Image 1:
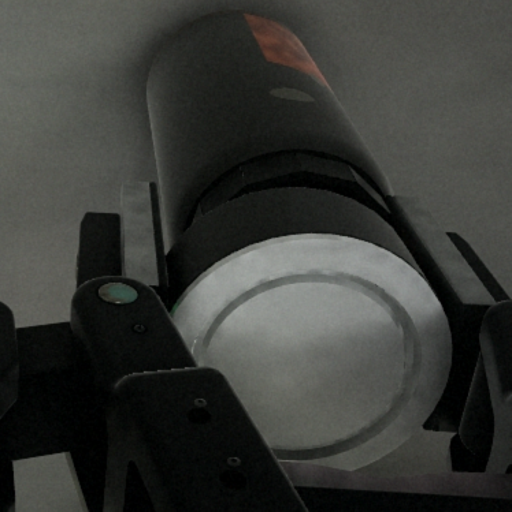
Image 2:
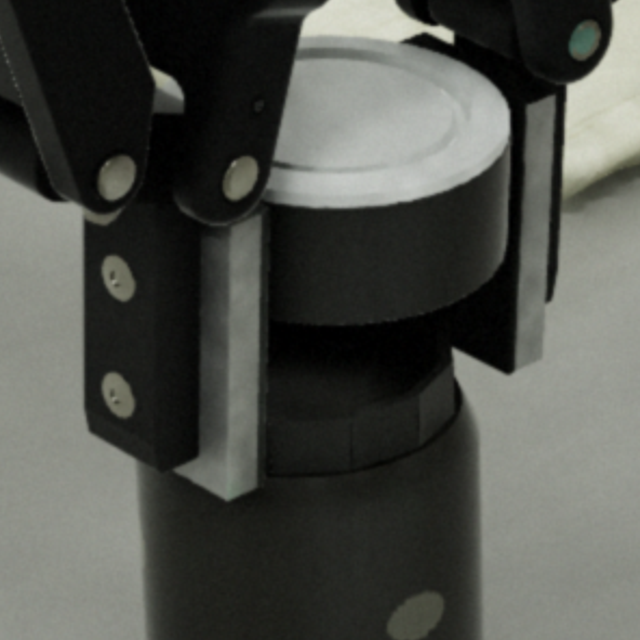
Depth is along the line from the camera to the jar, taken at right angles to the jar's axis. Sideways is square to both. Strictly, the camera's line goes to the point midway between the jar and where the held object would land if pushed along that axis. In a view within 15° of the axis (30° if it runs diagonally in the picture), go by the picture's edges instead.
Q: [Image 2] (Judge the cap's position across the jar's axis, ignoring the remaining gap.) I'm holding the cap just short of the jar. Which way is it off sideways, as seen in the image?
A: Right.

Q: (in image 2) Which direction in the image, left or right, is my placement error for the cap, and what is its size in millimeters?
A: Right, 3 mm

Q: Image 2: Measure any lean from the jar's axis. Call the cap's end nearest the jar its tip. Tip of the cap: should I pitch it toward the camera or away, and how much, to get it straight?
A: Toward, 2°

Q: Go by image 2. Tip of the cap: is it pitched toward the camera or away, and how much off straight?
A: Away, 2°

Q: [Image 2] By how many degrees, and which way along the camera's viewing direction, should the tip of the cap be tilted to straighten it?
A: 2° toward the camera

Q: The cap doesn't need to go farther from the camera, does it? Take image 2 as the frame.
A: No, it doesn't.

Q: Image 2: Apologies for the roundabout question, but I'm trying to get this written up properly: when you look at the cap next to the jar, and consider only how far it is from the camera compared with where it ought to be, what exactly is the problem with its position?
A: It's too far from the camera

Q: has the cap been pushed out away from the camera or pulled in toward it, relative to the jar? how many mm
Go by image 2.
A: pushed out away from the camera, 3 mm

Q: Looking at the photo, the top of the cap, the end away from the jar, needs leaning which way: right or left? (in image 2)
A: left

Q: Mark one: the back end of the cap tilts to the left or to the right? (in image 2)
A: right

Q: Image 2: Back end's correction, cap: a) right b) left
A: b
